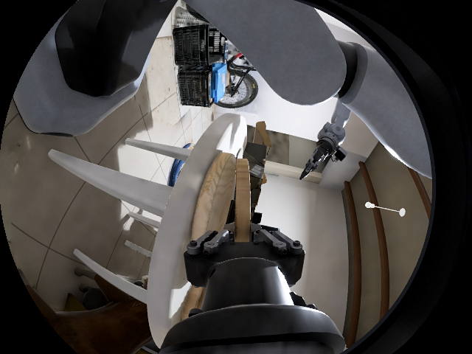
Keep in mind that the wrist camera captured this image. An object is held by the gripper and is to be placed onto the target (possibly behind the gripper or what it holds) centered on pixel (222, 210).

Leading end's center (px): (235, 214)
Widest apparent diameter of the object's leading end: 111 px
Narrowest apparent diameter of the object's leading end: 2 px
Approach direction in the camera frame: [-0.97, -0.21, 0.11]
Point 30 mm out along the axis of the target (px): (239, 214)
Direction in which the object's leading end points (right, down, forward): [-1.00, -0.02, 0.01]
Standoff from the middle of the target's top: 22.8 mm
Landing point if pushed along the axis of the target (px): (223, 211)
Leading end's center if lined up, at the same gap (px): (235, 213)
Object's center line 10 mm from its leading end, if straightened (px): (240, 215)
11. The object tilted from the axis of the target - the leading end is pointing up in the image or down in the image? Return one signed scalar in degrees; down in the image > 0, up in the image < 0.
12
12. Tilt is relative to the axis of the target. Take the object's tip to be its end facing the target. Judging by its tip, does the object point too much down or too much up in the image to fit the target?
down
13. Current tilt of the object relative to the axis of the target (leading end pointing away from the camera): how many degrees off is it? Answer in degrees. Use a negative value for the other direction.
-3
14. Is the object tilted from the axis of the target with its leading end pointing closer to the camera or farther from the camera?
Closer
